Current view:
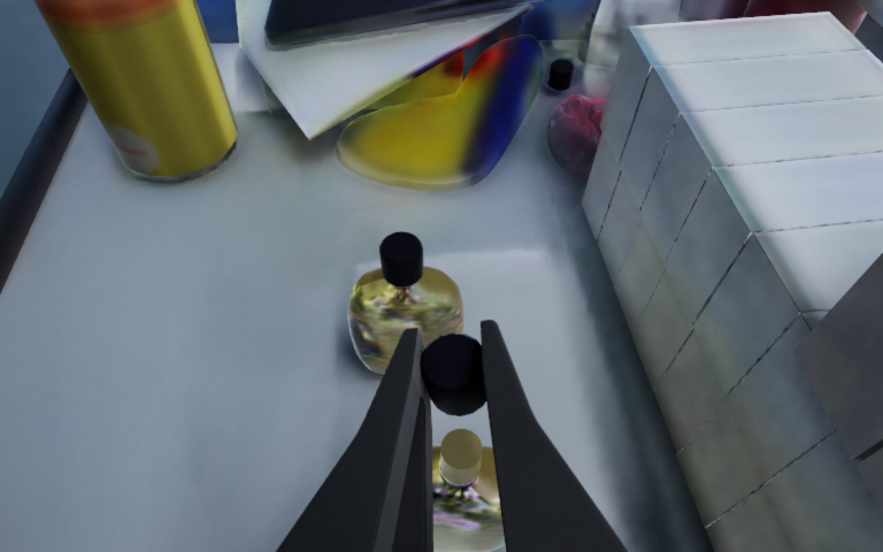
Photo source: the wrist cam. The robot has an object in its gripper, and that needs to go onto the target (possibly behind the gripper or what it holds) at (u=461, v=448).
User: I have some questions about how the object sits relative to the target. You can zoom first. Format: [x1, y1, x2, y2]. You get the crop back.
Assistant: [350, 300, 540, 490]
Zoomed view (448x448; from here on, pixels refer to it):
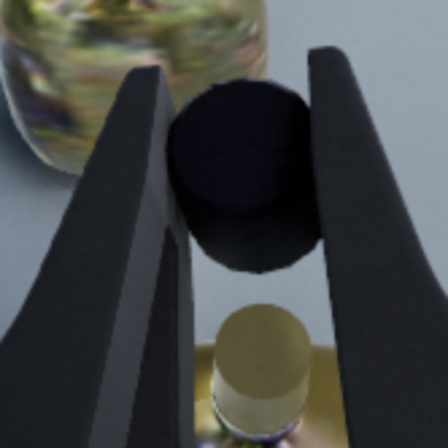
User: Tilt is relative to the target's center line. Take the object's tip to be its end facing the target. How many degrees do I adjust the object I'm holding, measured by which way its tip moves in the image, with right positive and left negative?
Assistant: -8°
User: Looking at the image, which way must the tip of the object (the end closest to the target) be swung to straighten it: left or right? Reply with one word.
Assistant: left
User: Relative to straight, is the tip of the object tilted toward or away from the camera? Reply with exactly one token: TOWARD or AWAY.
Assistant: AWAY
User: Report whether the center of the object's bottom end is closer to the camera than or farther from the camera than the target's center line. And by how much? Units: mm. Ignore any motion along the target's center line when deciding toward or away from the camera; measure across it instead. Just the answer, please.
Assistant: 3.4 mm farther
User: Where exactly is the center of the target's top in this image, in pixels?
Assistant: (263, 350)
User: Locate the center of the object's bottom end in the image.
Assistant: (259, 204)
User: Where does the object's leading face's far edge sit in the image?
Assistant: (263, 136)
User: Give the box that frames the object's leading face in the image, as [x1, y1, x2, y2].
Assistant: [185, 137, 334, 276]
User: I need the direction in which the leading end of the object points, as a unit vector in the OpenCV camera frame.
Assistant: [0.15, 0.57, 0.81]
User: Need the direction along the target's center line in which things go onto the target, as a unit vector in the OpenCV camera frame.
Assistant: [0.00, 0.61, 0.79]
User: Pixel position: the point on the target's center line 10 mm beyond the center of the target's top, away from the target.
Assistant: (265, 315)
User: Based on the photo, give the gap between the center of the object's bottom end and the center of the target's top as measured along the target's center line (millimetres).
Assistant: 29.5
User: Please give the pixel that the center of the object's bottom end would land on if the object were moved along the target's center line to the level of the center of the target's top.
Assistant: (253, 321)
